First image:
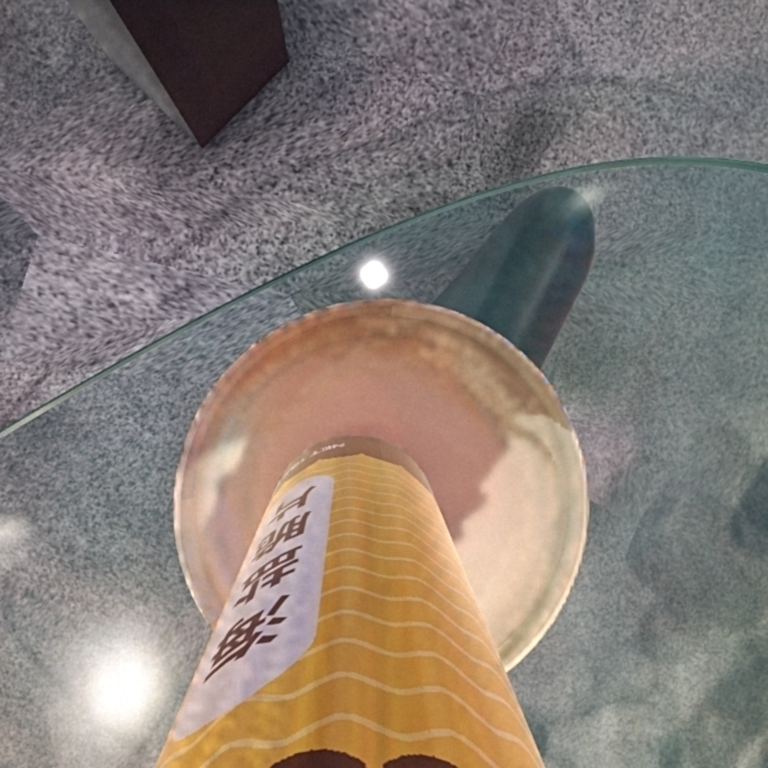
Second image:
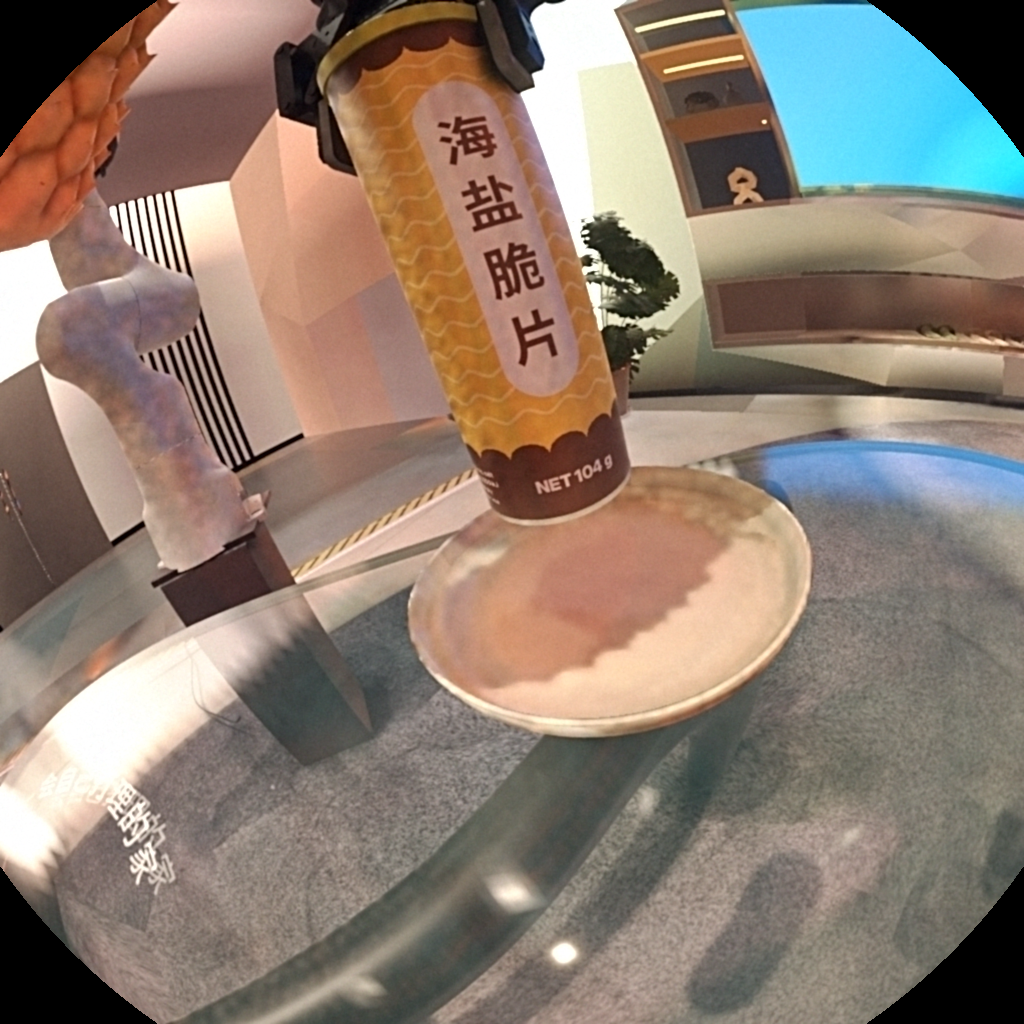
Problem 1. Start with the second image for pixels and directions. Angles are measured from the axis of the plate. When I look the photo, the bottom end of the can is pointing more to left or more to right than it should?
right

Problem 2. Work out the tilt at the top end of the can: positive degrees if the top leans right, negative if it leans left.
-3°

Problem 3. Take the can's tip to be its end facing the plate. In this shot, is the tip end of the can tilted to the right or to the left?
It's tilted to the right.

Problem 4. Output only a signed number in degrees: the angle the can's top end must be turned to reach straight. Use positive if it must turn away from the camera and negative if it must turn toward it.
7

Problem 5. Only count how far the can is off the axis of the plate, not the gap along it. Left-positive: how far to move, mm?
-13.2 mm

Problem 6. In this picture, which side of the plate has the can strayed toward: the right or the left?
It has strayed toward the left.

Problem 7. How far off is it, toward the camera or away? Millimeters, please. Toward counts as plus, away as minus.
-8.2 mm

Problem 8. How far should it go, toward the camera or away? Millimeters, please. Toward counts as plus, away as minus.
+8.2 mm

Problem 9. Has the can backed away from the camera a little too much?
Yes
